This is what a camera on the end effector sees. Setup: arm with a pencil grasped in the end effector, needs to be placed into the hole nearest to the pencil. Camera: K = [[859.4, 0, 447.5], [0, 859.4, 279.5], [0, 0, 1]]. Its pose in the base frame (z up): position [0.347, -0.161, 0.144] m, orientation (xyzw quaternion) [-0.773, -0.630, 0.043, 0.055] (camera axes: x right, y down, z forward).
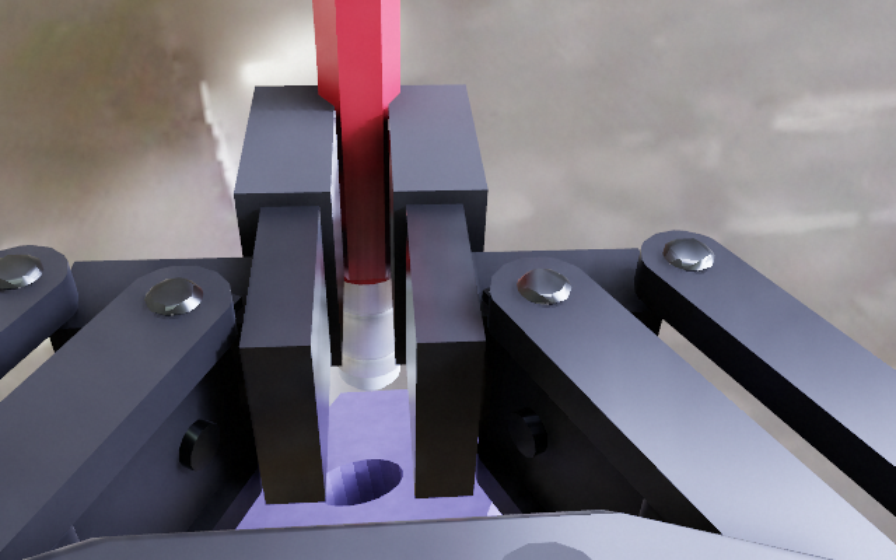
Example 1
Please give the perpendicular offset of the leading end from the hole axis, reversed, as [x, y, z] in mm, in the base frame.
[0.0, -3.6, 0.2]
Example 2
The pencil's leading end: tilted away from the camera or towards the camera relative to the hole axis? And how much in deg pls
away, 24 degrees
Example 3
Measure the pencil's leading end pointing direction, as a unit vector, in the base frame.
[0.67, -0.17, -0.72]
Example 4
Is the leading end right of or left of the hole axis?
right
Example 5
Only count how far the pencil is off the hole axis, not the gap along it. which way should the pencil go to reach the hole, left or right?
left
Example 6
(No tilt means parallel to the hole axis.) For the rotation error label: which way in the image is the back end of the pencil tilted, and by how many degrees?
Right, 6°
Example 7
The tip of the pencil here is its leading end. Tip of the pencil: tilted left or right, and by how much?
Left by 6°
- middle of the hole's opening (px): [358, 481]
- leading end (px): [369, 374]
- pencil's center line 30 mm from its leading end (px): [360, 128]
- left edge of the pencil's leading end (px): [338, 378]
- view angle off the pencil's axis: 46 degrees
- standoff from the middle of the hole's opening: 12 mm
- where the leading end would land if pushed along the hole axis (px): [389, 474]
